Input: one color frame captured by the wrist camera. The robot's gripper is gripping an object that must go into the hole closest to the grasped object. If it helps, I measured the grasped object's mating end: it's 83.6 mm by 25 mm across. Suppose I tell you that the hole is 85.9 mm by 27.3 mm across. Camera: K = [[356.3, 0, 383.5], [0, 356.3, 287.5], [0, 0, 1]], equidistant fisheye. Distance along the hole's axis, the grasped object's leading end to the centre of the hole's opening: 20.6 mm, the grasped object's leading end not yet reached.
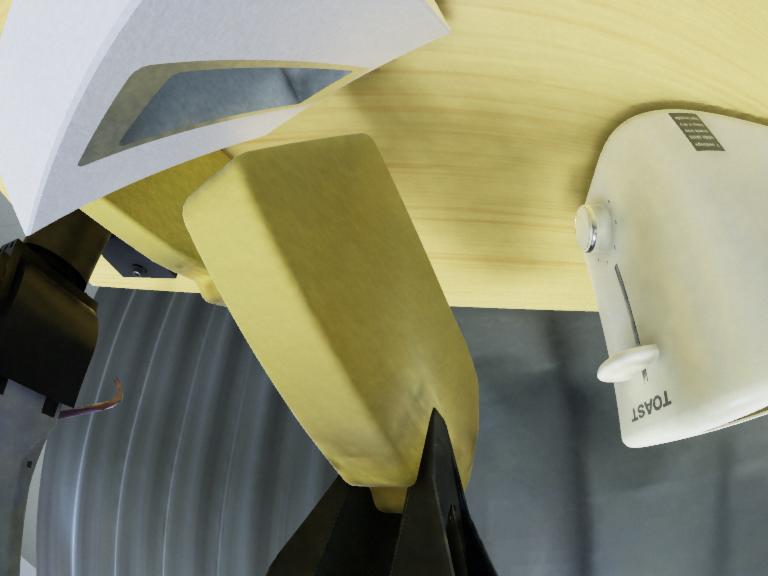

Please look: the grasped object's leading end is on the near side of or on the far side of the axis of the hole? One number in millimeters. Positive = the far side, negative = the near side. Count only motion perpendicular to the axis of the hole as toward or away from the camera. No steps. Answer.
+11.4
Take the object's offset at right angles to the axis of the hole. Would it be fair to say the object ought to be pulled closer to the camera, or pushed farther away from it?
pulled
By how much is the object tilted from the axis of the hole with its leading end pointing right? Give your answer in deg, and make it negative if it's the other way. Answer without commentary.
+1
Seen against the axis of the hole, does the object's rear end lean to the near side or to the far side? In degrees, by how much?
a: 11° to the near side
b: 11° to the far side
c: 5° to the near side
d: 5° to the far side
c
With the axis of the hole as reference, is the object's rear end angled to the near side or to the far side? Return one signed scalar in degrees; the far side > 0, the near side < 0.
-5
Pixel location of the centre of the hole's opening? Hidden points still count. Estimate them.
(260, 92)
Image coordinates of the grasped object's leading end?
(292, 154)
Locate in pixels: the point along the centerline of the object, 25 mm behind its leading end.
(326, 222)
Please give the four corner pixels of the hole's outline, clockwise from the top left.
(173, 72), (354, 70), (299, 103), (115, 148)
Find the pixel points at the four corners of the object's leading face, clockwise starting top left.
(179, 199), (236, 151), (368, 130), (320, 157)
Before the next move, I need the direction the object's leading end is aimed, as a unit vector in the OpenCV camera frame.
[-0.43, -0.86, -0.28]
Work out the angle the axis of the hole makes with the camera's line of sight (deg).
74
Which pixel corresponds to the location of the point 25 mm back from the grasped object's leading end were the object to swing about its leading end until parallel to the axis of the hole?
(327, 221)
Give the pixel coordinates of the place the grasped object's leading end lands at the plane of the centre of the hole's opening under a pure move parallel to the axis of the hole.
(264, 100)
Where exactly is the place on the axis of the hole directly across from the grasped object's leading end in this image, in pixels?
(290, 151)
